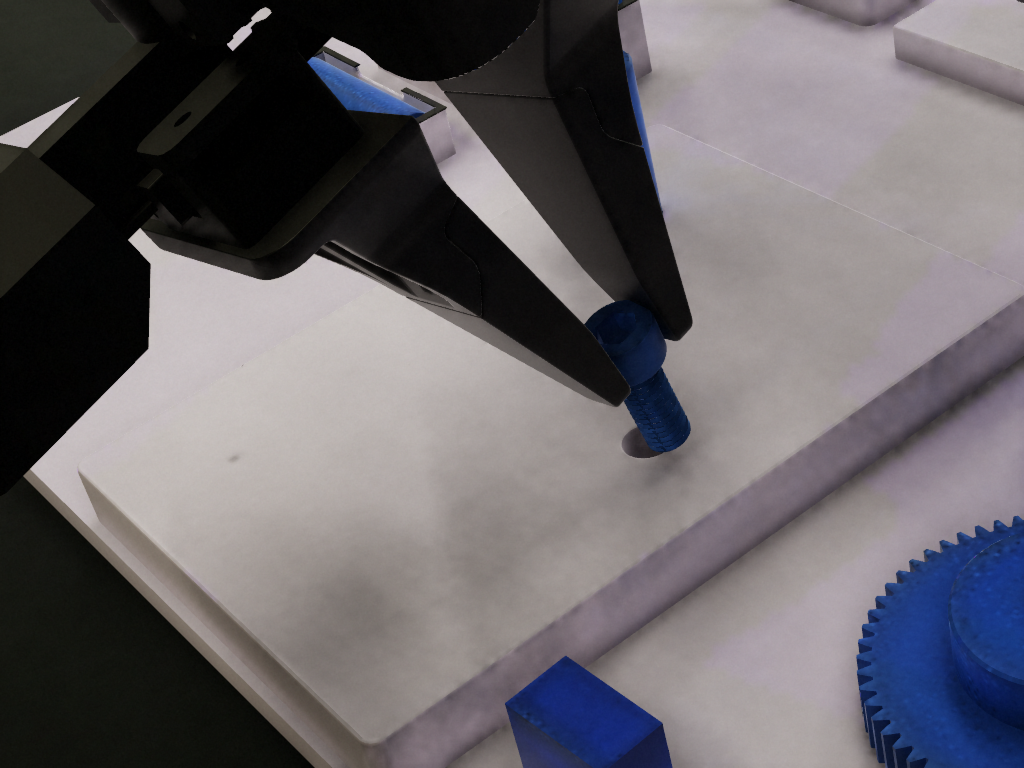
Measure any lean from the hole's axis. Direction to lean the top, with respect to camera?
Away from the camera.

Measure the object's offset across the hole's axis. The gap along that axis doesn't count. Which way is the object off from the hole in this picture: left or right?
right

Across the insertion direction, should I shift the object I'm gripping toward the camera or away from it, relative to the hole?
I should shift it away from the camera.

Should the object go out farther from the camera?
Yes

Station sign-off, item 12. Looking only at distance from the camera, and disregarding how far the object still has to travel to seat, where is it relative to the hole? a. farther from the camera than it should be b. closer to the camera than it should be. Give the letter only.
b

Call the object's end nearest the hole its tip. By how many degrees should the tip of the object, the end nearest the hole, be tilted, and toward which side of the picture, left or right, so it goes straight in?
11.2° to the left
